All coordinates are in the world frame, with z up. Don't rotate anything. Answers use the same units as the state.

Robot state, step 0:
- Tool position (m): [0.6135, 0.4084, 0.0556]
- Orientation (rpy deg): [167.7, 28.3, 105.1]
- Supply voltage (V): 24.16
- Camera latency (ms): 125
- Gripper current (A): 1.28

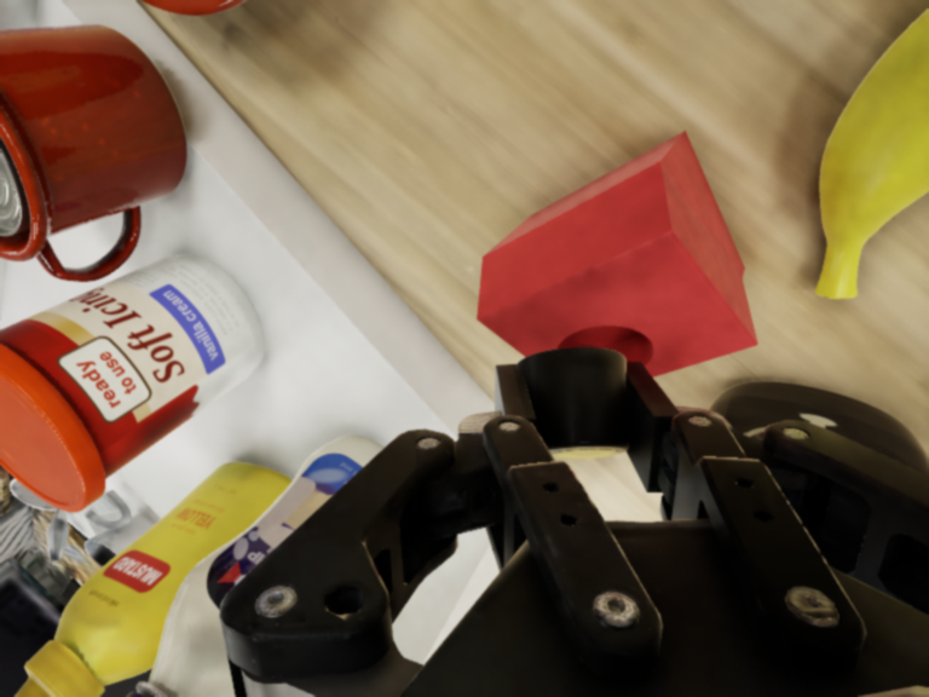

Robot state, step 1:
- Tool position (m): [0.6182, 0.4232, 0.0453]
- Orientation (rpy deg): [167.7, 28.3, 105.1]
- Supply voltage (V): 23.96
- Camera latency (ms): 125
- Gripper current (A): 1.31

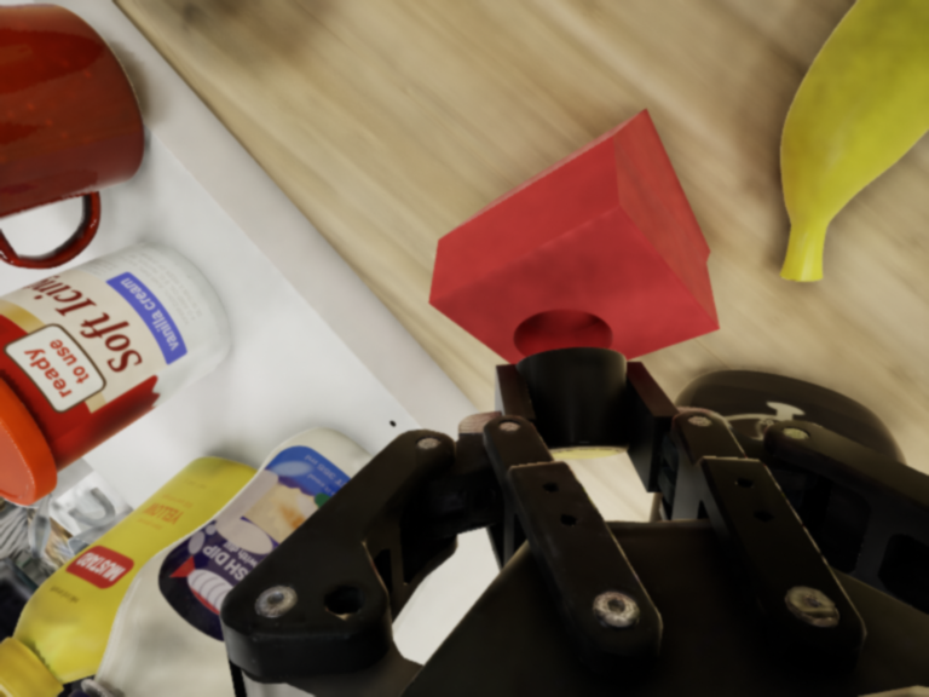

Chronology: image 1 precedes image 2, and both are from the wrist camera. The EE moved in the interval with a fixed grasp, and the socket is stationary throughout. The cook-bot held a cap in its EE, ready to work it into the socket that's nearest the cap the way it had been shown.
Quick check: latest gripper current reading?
1.31 A
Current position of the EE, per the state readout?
[0.6182, 0.4232, 0.0453]
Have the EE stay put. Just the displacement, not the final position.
[0.0000, 0.0000, 0.0000]
